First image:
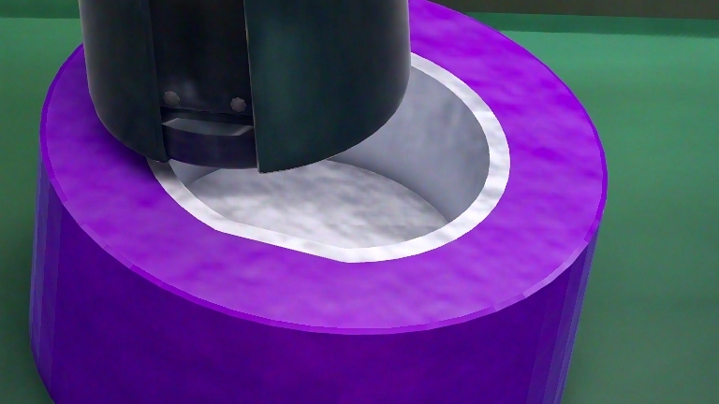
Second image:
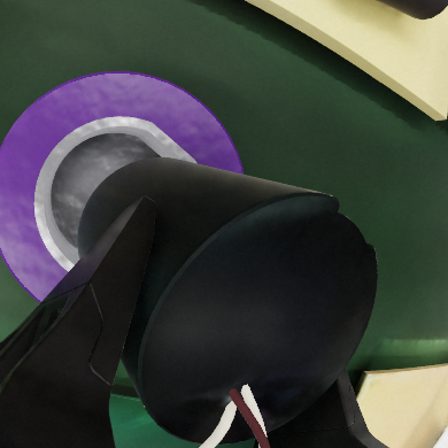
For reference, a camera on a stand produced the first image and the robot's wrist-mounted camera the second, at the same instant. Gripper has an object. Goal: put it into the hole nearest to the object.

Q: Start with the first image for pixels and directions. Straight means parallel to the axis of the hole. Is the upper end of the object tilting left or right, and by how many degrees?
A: Left, 9 degrees

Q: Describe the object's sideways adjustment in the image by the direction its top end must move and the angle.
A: Right, 9°

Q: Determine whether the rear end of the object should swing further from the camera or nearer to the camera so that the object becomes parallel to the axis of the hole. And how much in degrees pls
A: 1 degree nearer

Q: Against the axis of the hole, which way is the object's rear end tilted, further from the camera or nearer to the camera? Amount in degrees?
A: 1 degree further

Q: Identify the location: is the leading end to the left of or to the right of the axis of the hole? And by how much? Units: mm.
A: 19.6 mm left

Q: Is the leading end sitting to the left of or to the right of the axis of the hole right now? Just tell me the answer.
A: Left

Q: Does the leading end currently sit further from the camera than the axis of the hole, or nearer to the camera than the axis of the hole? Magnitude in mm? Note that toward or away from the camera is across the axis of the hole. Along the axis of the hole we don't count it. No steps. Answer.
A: 5.1 mm further

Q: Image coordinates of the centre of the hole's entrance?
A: (326, 140)

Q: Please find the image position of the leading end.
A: (250, 84)

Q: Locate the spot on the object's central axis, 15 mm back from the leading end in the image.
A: (246, 32)

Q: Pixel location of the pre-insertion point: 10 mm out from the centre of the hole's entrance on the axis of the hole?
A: (330, 108)

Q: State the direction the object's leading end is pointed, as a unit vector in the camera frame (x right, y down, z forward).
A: [0.04, 0.79, 0.61]

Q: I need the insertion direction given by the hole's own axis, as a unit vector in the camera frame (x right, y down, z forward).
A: [-0.12, 0.77, 0.63]

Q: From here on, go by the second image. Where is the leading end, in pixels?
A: (155, 235)

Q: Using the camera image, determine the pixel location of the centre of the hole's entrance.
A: (122, 205)

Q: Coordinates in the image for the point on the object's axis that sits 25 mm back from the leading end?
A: (174, 251)

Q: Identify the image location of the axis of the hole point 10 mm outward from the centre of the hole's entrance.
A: (124, 207)

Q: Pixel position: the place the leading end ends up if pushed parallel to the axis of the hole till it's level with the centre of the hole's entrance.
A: (151, 231)

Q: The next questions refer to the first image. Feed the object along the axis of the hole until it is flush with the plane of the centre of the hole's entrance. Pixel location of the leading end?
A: (247, 117)
